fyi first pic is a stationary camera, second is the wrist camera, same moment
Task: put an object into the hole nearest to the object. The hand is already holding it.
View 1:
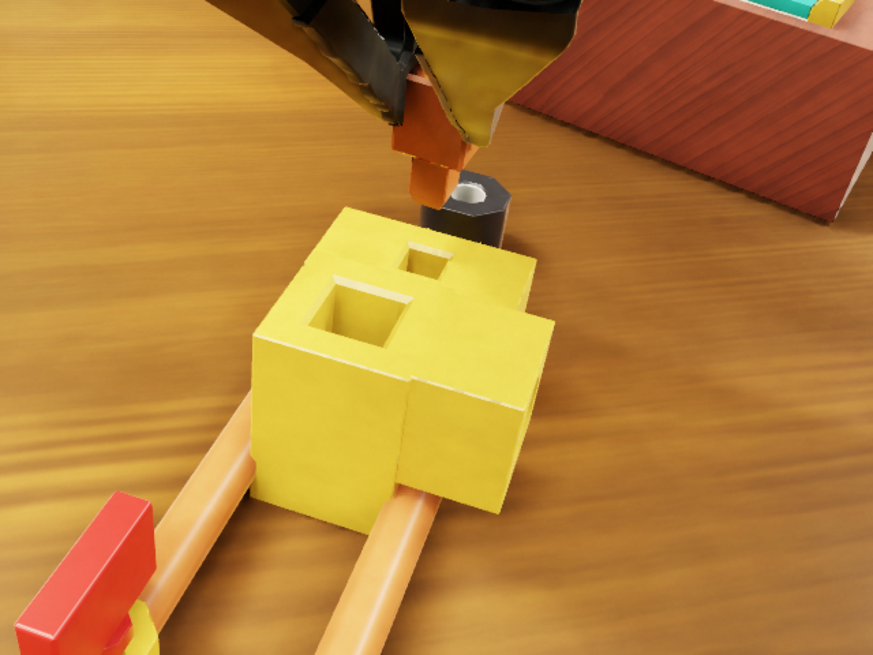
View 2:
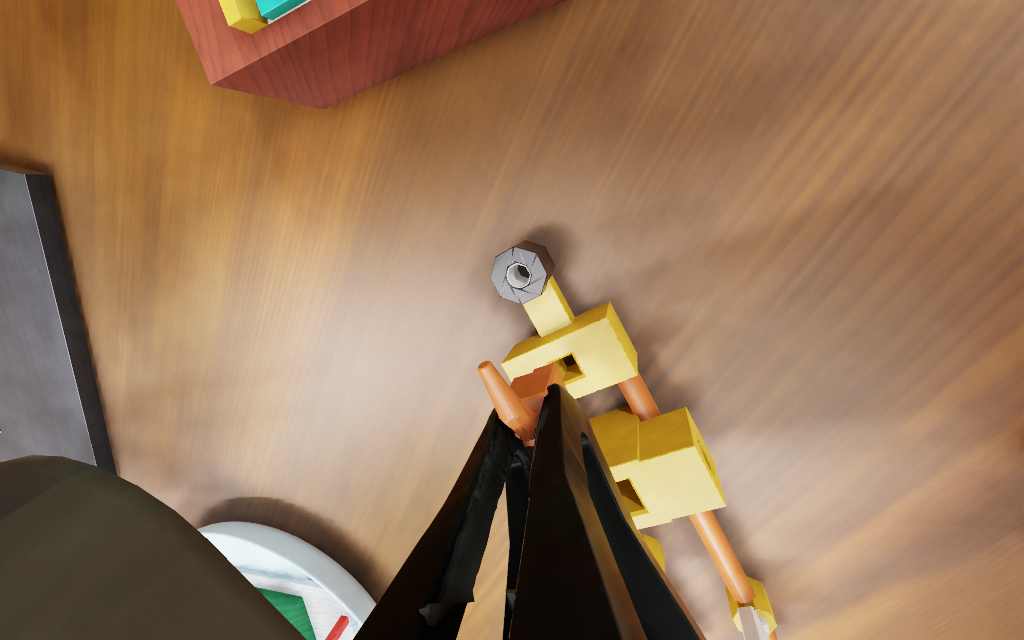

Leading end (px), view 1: x=431, y=200
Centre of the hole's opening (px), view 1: x=423, y=260
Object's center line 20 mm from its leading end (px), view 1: x=443, y=114
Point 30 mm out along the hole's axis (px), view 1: x=442, y=131
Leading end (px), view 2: x=550, y=371
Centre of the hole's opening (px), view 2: x=566, y=369
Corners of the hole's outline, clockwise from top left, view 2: x=548, y=363, x=571, y=353, x=584, y=376, x=560, y=385
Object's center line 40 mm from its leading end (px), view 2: x=525, y=445
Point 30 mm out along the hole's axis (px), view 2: x=551, y=411
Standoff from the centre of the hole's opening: 11.4 mm
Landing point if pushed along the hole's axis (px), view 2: x=555, y=358
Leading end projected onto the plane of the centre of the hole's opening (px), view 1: x=424, y=245
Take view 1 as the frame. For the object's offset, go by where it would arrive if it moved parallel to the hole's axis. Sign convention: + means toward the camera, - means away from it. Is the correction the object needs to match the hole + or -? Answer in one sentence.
The correction is +.
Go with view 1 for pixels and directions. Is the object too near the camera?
No
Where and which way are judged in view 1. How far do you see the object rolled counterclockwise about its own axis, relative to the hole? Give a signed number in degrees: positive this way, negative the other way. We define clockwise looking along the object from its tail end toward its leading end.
-5.3
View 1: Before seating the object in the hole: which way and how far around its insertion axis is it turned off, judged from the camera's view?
clockwise 5.3°
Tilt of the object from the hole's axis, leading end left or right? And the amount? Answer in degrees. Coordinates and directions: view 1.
Right, 0.5 degrees
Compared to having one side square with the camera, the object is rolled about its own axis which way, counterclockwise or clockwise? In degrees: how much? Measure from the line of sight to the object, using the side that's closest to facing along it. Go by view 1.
Clockwise, 18.0 degrees
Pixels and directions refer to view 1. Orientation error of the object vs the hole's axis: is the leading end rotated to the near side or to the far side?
Far side
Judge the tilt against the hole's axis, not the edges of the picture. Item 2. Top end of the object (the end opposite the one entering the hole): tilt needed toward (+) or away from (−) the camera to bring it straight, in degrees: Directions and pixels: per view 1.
-2.8°
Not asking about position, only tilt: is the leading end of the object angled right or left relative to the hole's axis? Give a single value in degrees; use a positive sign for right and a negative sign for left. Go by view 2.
-2.2
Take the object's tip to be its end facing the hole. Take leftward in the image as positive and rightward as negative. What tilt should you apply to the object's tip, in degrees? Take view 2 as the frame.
-2.2°
